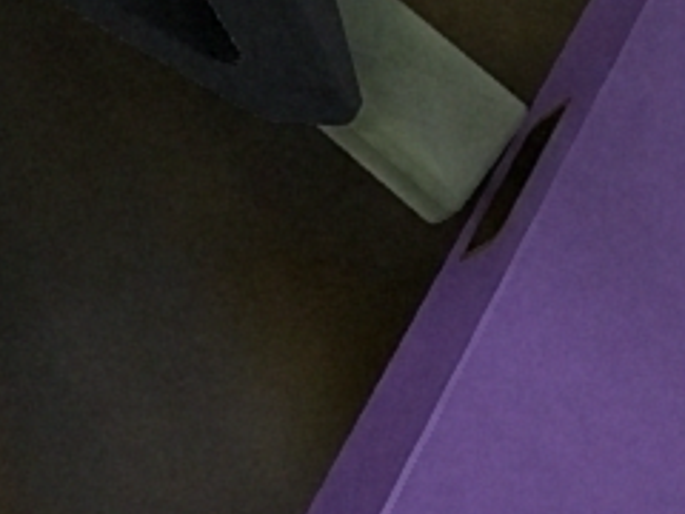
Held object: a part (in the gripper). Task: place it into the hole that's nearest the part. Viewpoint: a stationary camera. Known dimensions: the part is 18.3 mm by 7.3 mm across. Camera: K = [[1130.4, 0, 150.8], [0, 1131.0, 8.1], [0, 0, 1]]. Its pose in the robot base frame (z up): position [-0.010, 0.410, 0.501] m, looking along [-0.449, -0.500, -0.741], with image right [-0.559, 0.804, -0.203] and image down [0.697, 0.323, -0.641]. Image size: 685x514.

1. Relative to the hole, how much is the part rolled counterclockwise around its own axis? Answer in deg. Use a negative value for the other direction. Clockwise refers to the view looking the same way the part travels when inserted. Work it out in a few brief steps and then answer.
Across its leading end, its midline runs from (445, 223) to (521, 118)
Matched to the hole, that would run from (445, 223) to (521, 118)
So it's rolled about 0°
Final answer: 0

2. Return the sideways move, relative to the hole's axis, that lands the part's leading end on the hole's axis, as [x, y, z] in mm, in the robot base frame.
[0.0, 1.0, 2.1]

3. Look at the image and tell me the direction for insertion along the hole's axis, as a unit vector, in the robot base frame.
[0.00, 0.89, -0.45]

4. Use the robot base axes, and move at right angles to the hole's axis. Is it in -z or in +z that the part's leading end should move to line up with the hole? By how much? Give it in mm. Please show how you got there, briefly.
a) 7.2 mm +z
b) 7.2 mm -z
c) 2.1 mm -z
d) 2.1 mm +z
Move down in the image ≈ -1.2 mm, along [0.86, -0.23, -0.45]
Move away from the camera ≈ -2.0 mm, along [-0.50, -0.39, -0.77]
z: -1.2 × -0.45 + -2.0 × -0.77 = 2.1 mm
Final answer: d

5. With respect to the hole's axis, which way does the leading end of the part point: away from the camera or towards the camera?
towards

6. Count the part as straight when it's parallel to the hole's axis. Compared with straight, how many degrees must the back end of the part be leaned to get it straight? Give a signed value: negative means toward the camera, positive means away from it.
-2°

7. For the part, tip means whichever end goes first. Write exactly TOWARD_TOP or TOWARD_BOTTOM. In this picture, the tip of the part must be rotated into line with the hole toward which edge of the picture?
TOWARD_TOP

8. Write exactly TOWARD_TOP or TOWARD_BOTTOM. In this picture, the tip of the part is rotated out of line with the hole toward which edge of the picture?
TOWARD_BOTTOM

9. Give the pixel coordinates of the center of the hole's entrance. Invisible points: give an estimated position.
(515, 178)

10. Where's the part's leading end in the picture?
(484, 169)

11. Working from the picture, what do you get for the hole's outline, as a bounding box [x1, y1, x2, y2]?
[461, 102, 568, 256]

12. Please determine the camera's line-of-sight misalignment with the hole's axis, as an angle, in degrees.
77 deg

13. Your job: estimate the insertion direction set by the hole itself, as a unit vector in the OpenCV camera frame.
[0.81, 0.58, -0.11]

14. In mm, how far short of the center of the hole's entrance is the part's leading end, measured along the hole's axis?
3.1 mm

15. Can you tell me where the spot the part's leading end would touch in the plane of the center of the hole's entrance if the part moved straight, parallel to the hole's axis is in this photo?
(506, 184)

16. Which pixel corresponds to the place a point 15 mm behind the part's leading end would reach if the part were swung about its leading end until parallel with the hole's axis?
(381, 96)
